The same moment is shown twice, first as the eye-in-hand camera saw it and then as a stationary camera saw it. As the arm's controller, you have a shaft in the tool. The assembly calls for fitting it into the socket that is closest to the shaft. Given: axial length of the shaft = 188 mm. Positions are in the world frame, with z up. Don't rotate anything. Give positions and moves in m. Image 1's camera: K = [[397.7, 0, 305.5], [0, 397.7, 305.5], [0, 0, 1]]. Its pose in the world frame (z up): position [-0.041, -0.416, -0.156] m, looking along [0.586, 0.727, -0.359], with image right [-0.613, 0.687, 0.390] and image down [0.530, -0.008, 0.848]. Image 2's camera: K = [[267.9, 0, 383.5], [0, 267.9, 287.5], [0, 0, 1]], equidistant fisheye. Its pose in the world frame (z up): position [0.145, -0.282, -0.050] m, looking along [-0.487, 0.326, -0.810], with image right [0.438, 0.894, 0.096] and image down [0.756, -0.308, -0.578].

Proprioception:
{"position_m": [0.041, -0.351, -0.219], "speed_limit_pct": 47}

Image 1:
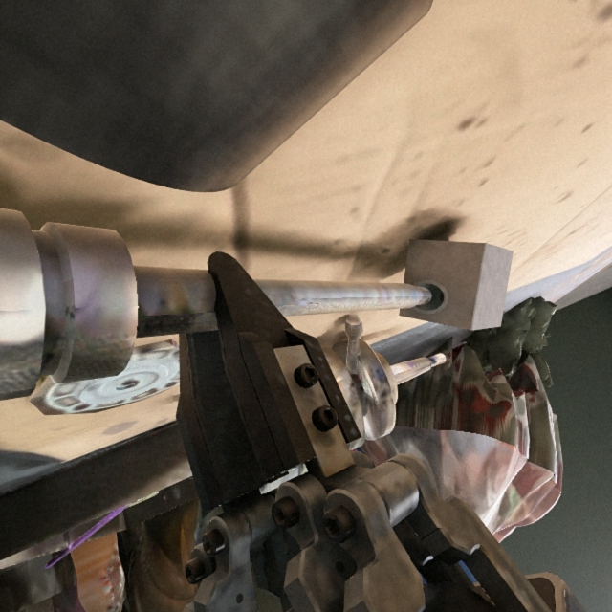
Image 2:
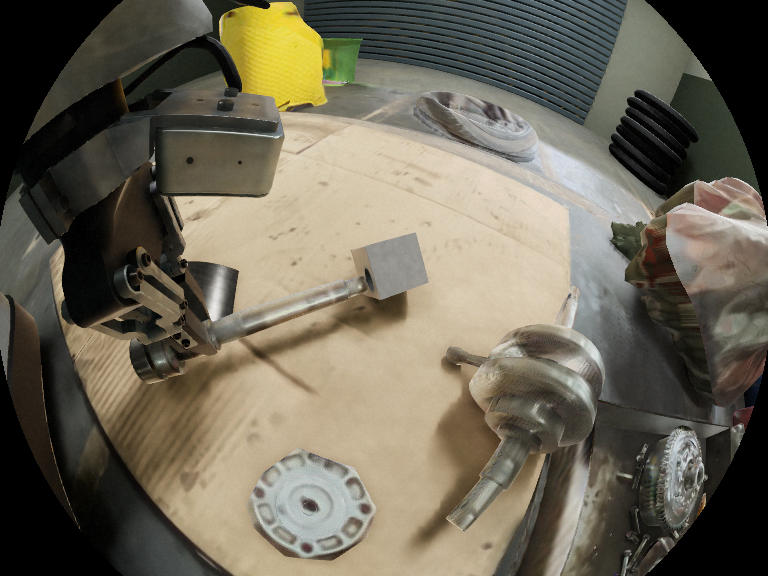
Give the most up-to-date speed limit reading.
47%
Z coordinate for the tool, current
-0.219 m
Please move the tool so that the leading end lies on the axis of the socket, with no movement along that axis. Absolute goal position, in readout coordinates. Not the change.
[0.040, -0.351, -0.217]
